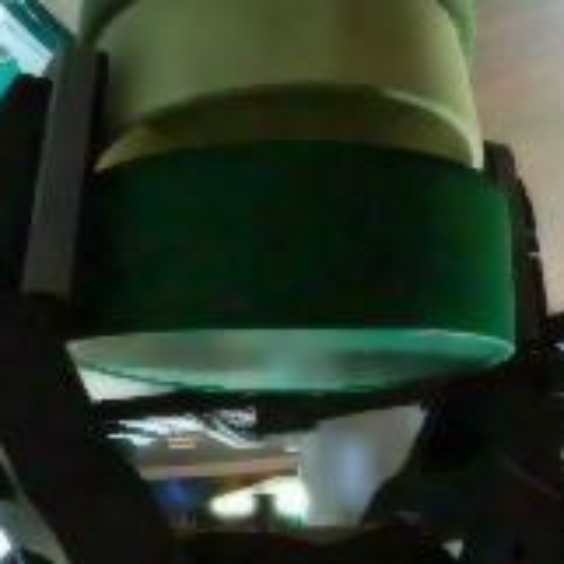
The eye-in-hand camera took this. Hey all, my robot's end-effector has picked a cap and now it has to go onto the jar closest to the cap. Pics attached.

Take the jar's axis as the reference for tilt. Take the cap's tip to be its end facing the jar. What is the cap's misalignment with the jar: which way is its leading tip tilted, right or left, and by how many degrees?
Right, 3 degrees
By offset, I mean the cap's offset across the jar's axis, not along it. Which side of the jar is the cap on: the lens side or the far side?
the far side
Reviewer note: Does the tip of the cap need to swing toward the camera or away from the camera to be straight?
The tip needs to swing 5° away from the camera.
